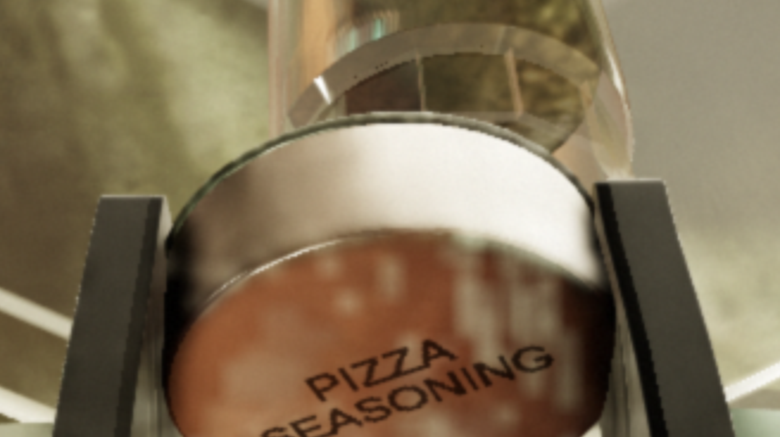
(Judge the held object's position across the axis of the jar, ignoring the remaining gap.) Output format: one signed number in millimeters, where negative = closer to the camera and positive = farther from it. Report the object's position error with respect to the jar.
-4.6
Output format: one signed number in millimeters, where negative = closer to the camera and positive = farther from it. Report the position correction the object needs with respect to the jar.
4.6
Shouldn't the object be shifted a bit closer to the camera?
No
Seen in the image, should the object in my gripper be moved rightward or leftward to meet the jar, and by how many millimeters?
Rightward, 8.8 mm
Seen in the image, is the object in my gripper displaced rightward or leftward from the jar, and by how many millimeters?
Leftward, 8.8 mm
